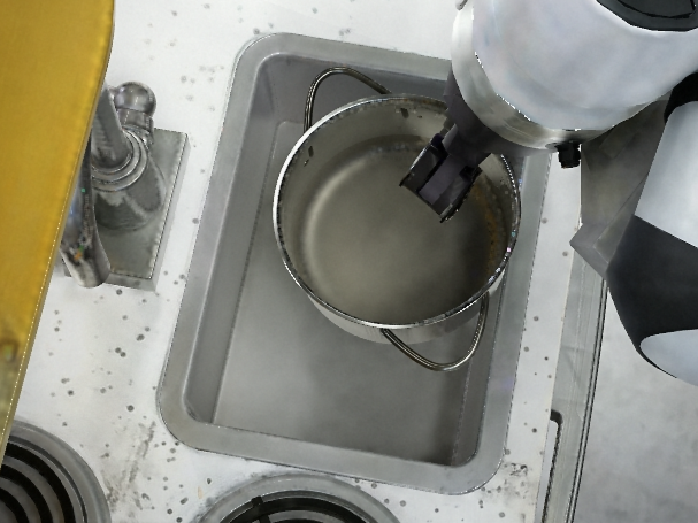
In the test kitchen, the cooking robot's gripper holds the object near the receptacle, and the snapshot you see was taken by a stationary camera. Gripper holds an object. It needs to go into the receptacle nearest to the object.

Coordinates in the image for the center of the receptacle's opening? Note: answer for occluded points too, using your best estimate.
(363, 250)

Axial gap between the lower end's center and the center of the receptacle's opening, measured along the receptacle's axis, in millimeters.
6.6 mm

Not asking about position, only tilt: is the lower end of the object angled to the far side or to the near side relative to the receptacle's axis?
far side

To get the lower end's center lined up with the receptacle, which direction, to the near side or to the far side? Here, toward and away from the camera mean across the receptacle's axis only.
near side

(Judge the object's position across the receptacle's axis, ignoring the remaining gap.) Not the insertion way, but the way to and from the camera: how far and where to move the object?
2.7 mm closer to the camera

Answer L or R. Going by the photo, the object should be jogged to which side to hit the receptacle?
L

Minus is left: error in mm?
20.1 mm

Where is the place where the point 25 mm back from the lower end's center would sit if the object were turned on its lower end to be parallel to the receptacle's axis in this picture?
(402, 226)

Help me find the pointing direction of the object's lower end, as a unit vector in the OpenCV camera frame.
[0.06, 0.29, 0.95]

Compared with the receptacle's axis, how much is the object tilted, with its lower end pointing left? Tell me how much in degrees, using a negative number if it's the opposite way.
-4

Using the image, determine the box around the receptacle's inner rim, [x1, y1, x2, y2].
[179, 49, 535, 471]

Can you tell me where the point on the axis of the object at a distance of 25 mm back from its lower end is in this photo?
(399, 230)

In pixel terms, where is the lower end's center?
(401, 244)

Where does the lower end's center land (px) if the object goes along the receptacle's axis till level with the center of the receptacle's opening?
(400, 248)

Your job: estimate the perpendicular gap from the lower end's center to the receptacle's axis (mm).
20.3
